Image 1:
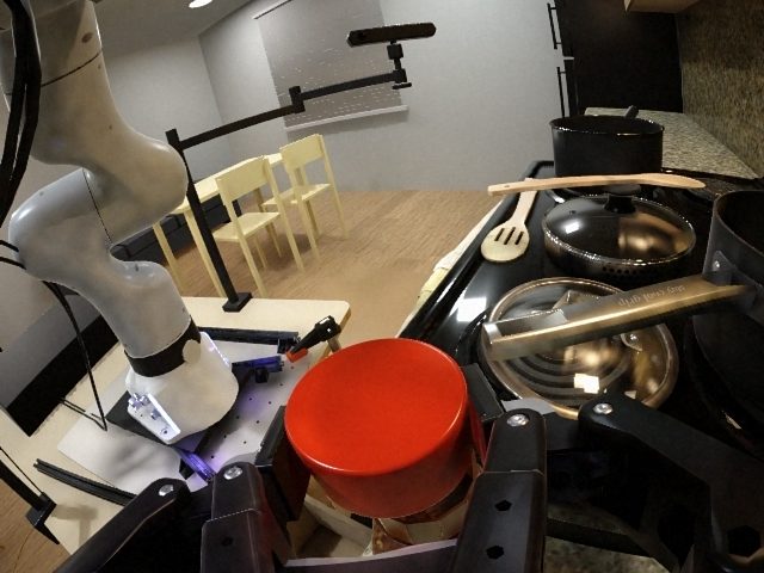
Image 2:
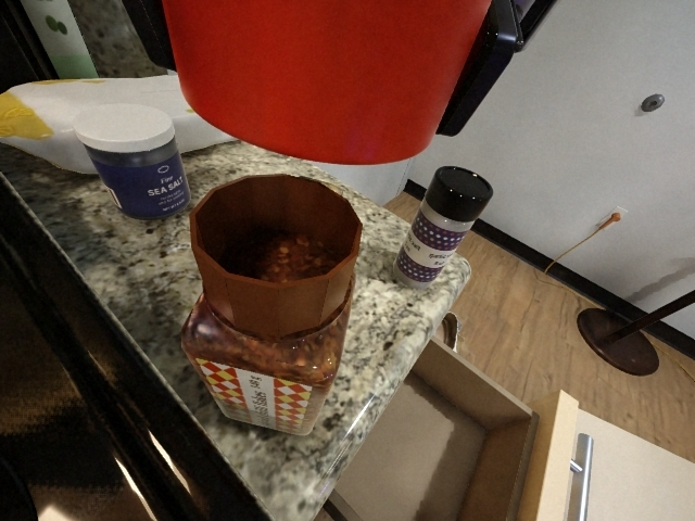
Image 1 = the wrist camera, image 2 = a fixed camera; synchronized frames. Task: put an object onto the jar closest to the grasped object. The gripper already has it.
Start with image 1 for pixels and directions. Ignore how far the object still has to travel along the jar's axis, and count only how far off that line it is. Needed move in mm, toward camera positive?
-6 mm

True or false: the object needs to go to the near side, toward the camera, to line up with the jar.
False

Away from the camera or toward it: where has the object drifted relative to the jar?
Toward it

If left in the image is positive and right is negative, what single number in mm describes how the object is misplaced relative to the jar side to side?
+7 mm
